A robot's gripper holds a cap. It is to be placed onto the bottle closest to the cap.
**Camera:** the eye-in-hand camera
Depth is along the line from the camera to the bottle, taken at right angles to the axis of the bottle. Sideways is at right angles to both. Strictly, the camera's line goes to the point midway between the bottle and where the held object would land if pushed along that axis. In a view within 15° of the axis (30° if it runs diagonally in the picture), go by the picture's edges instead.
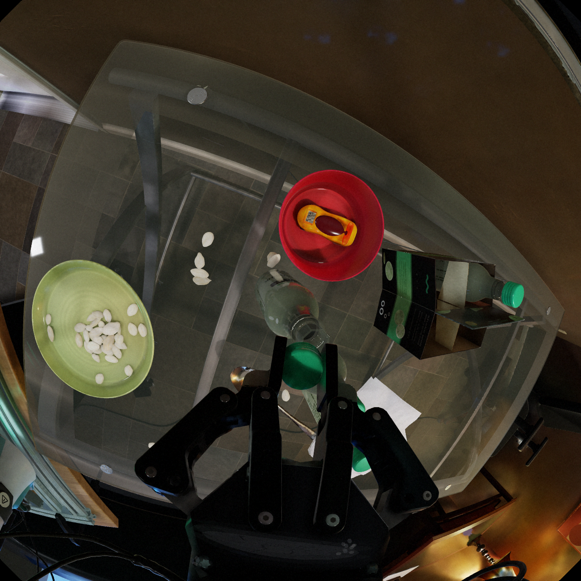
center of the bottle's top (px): (315, 343)
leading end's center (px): (300, 360)
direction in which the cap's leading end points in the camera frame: [-0.02, -0.13, 0.99]
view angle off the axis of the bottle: 30.1°
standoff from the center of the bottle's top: 6.4 mm
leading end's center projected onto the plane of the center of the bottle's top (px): (298, 355)
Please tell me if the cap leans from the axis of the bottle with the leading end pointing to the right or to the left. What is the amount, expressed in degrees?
right, 6.9°
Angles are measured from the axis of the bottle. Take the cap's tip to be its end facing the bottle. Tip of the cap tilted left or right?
Right
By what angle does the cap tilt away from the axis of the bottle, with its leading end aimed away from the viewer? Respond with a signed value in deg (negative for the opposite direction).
10.9
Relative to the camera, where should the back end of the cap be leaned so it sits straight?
Away from the camera
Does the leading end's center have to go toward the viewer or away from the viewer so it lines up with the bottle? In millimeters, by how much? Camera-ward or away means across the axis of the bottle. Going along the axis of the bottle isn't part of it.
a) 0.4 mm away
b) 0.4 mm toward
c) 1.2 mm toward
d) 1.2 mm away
c
